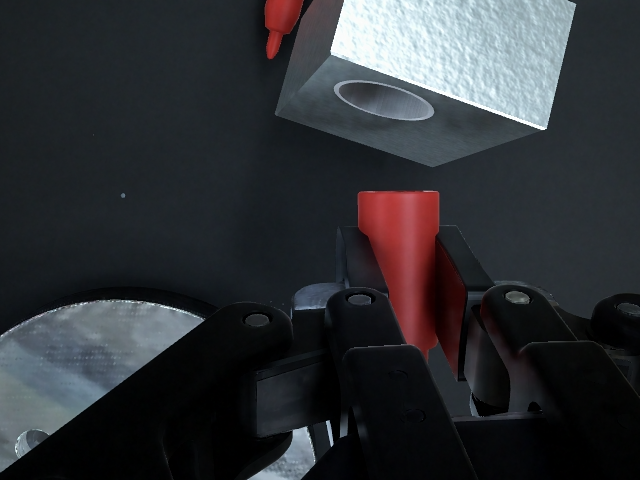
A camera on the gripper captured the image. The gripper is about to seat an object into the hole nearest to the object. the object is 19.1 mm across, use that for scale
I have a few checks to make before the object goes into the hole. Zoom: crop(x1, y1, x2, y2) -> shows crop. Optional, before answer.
crop(260, 40, 640, 420)
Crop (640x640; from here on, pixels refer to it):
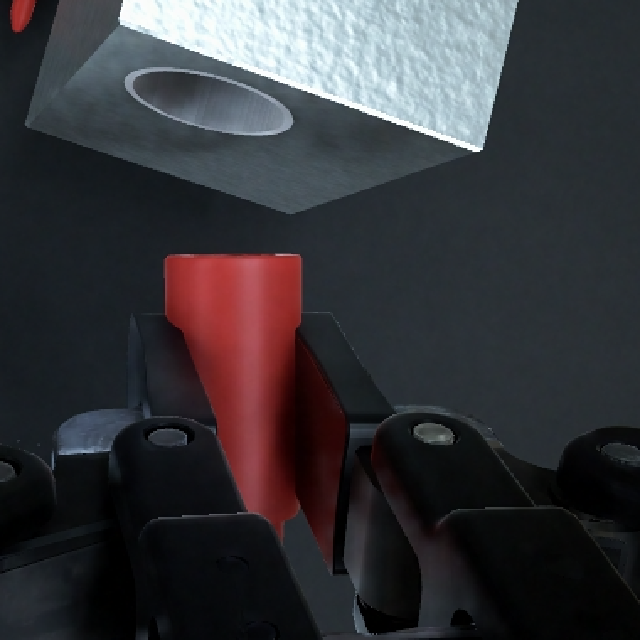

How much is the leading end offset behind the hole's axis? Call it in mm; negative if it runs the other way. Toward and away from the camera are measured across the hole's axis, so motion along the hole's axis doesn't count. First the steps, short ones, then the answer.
Leading end at (232, 255), hole at (208, 103)
Gap along the axis ≈ 22.5 mm
Pushed straight in, it lands at (271, 104)
Its miss has a component of 14.3 px toward the viewer
Scale that way ≈ 2.19 px/mm
Offset = 14.3 / 2.19 = 6.5 mm
So: -6.5

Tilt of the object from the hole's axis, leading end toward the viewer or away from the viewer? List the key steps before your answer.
If it were straight, the object would be seen about 79° from end-on
It's seen about 91° from end-on
Its tail end leans 91 - 79 = 12° away from the viewer, so its leading end points toward the viewer
So: toward

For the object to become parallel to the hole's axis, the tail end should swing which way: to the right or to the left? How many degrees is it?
15 degrees left

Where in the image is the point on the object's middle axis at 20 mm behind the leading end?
(233, 396)

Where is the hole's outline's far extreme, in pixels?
(204, 126)

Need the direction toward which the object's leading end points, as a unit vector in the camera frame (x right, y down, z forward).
[-0.01, -1.00, -0.09]

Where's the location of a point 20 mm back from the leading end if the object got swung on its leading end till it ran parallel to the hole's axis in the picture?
(197, 392)
